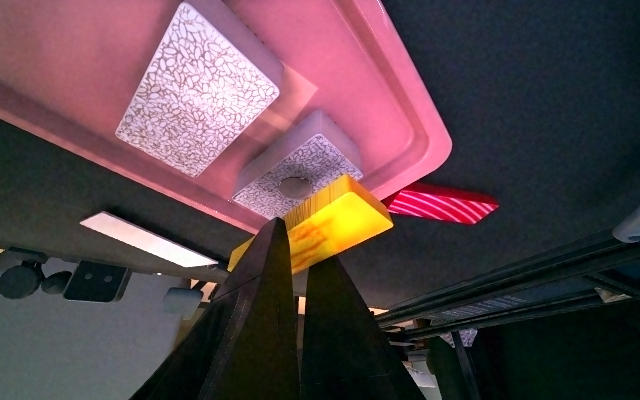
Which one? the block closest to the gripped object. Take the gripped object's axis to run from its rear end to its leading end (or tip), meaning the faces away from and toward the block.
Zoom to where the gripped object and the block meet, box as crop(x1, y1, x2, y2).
crop(200, 20, 460, 280)
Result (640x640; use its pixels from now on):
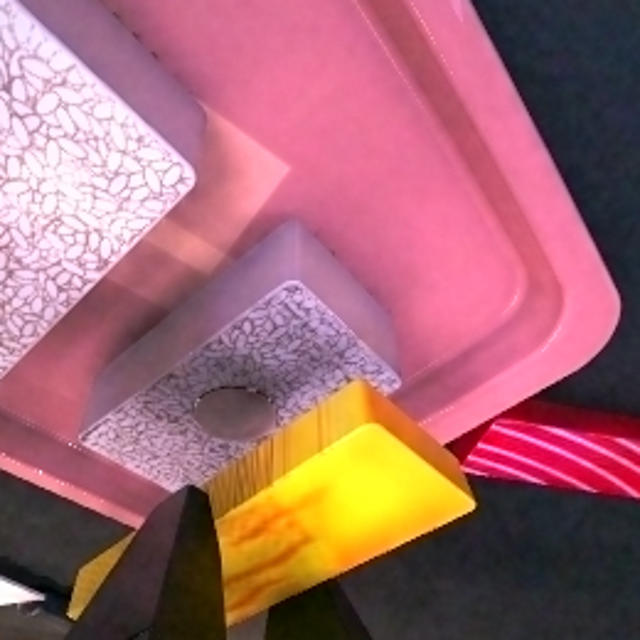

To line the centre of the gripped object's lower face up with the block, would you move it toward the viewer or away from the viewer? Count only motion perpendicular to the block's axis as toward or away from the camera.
away

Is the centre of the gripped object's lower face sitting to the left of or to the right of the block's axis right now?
right

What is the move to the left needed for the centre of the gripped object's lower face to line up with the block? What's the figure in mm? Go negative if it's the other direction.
+4.5

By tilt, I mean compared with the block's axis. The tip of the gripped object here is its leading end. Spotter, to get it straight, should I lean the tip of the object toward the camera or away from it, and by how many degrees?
Toward the camera, 5°

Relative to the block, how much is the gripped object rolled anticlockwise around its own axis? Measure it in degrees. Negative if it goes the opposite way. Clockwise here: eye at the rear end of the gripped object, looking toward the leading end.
+3

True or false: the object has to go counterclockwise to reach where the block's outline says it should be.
False.
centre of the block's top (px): [231, 416]
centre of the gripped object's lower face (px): [246, 520]
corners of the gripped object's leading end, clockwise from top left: [76, 569], [360, 371], [461, 458], [176, 611]
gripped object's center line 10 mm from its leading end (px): [243, 567]
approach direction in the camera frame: [0.00, -0.79, 0.62]
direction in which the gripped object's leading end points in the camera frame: [0.00, -0.73, 0.68]
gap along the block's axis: 29.7 mm
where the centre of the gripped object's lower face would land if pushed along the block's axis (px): [253, 400]
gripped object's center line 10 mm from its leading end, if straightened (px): [244, 570]
